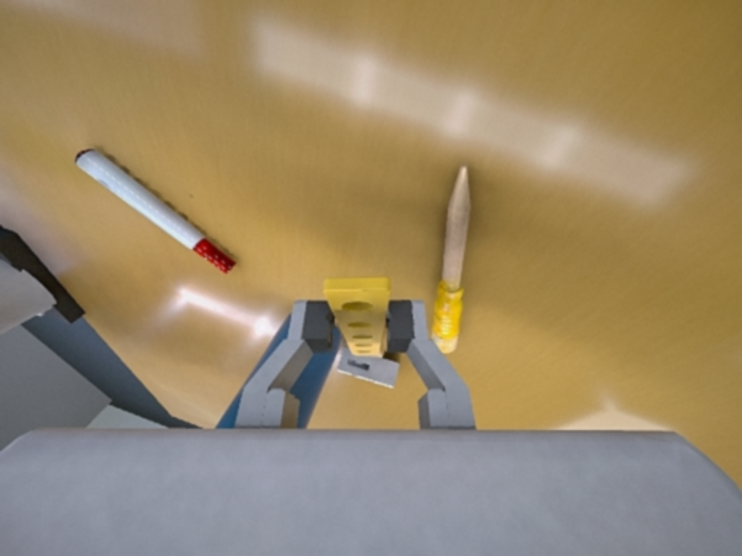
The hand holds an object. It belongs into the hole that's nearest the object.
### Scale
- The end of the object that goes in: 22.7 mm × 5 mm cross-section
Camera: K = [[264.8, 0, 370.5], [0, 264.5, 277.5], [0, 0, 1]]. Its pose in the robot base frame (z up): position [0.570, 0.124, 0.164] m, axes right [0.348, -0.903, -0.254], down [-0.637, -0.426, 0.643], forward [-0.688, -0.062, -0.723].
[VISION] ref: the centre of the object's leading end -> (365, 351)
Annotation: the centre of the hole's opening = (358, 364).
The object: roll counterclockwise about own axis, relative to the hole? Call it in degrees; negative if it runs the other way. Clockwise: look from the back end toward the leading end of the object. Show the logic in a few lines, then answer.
Across its leading end, its midline runs from (352, 351) to (378, 351)
Matched to the hole, that would run from (353, 348) to (377, 355)
So it's rolled about 16° counterclockwise
So: 16

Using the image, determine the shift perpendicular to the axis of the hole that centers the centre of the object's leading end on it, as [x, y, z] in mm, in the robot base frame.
[-4.3, 6.9, 5.5]

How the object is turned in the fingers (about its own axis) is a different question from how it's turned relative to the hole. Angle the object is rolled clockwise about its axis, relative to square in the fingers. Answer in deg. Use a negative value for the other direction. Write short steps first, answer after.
Across its leading end, its midline runs from (352, 351) to (378, 351)
Square in the fingers, that would run from (352, 351) to (378, 351)
So it's rolled about 0°
So: 0

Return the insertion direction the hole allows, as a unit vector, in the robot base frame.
[-0.89, -0.24, -0.39]

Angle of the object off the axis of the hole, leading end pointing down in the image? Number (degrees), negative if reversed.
-1

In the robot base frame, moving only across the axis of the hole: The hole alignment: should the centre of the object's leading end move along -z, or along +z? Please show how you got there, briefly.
Move right ≈ -9.1 mm, along [0.36, -0.90, -0.25]
Move down in the image ≈ 3.7 mm, along [-0.29, -0.36, 0.89]
z: -9.1 × -0.25 + 3.7 × 0.89 = 5.6 mm
So: +z

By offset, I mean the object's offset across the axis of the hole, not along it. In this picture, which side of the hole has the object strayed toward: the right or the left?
It has strayed toward the right.

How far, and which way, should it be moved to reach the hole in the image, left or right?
9.1 mm left

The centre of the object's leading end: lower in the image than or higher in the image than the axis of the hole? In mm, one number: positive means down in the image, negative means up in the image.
-3.7
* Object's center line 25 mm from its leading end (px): (364, 346)
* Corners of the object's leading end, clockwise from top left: (352, 348), (377, 348), (378, 354), (352, 354)
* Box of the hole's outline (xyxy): [346, 358, 369, 370]
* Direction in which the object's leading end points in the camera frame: [-0.01, 0.40, 0.92]
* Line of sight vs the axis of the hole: 7°
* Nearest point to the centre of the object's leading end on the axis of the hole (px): (354, 356)
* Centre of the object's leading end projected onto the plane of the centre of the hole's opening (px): (366, 361)
